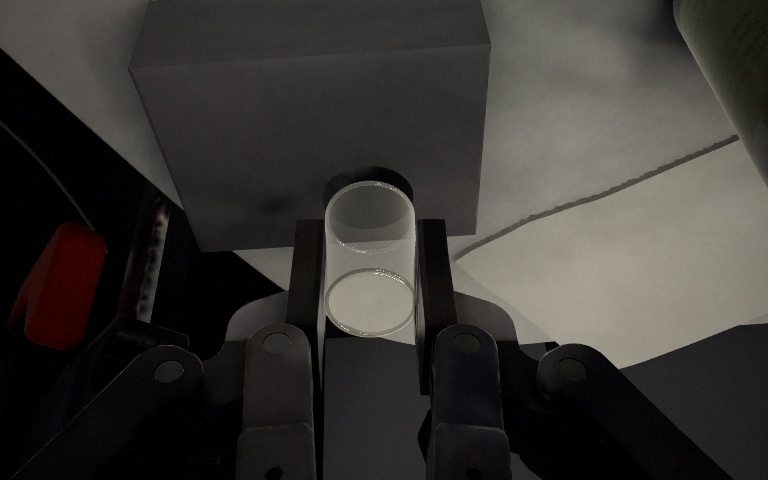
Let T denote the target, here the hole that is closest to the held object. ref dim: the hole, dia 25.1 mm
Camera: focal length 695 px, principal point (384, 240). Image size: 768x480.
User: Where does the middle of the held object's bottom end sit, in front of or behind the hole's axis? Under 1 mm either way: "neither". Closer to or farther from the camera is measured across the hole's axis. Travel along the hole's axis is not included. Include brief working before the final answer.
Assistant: Leading end at (370, 218), hole at (367, 198)
Gap along the axis ≈ 6.7 mm
Pushed straight in, it lands at (369, 199)
Its miss has a component of 0.9 px away from the viewer
Scale that way ≈ 2.51 px/mm
Offset = 0.9 / 2.51 = 0.4 mm
Answer: neither
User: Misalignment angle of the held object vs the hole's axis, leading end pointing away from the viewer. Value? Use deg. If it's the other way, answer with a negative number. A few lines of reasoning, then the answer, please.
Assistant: If it were straight, the held object would be seen about 48° from end-on
It's seen about 37° from end-on
Its tail end leans 48 - 37 = 11° toward the viewer, so its leading end points away from the viewer
Answer: +11
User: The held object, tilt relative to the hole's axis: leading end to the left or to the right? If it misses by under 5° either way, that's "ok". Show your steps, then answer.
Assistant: Leading end at (370, 218)
30 mm back along its center line: (371, 293)
If it were straight, that would be at (373, 310)
The difference has a component of 1.9 px to the left
At about 4.19 px/mm, that's 1.9 / 4.19 = 0.5 mm
Its tail end leans asin(0.5 / 30) = 1° that way, so its leading end points to the right
Answer: ok
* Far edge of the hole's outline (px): (369, 229)
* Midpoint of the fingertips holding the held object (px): (370, 252)
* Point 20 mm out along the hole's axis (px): (370, 255)
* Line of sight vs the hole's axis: 46°
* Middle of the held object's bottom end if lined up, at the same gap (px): (368, 217)
